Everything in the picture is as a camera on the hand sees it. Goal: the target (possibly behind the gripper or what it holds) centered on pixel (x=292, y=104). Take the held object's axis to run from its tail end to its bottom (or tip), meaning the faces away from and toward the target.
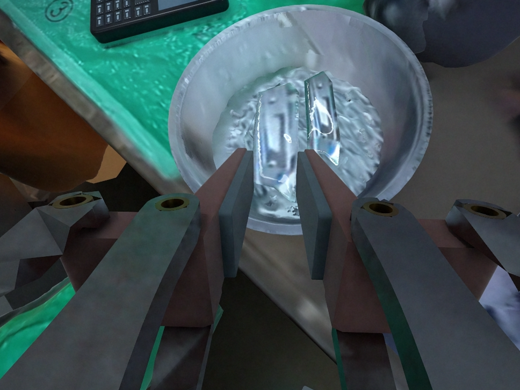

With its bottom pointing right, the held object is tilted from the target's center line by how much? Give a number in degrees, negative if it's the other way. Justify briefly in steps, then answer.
Bottom at (276, 137)
10 mm back along its center line: (276, 126)
If it were straight, that would be at (274, 126)
The difference has a component of 2.5 px right
At about 2.23 px/mm, that's 2.5 / 2.23 = 1.1 mm
Its tail end leans asin(1.1 / 10) = 6° that way, so its bottom points left
So: -6
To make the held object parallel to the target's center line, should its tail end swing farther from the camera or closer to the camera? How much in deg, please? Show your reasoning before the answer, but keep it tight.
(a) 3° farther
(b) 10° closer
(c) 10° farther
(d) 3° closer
Bottom at (276, 137)
10 mm back along its center line: (276, 126)
If it were straight, that would be at (274, 126)
The difference has a component of 1.0 px closer to the camera
At about 1.95 px/mm, that's 1.0 / 1.95 = 0.5 mm
Its tail end leans asin(0.5 / 10) = 3° that way, so its bottom points farther from the camera
So: a
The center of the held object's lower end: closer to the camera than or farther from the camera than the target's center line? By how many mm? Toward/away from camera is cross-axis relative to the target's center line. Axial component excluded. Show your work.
Bottom at (276, 137), target at (292, 104)
Gap along the axis ≈ 10.9 mm
Pushed straight in, it lands at (277, 148)
Its miss has a component of 42.5 px closer to the camera
Scale that way ≈ 1.61 px/mm
Offset = 42.5 / 1.61 = 26.4 mm
So: 26.4 mm closer
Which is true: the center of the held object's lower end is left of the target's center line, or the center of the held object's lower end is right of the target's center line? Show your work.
Bottom at (276, 137), target at (292, 104)
Gap along the axis ≈ 10.9 mm
Pushed straight in, it lands at (277, 148)
Its miss has a component of 18.3 px left
Scale that way ≈ 1.85 px/mm
Offset = 18.3 / 1.85 = 9.9 mm
So: left
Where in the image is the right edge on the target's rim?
(422, 89)
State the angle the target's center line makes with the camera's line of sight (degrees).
38
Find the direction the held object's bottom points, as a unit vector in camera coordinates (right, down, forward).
[-0.01, 0.22, 0.98]
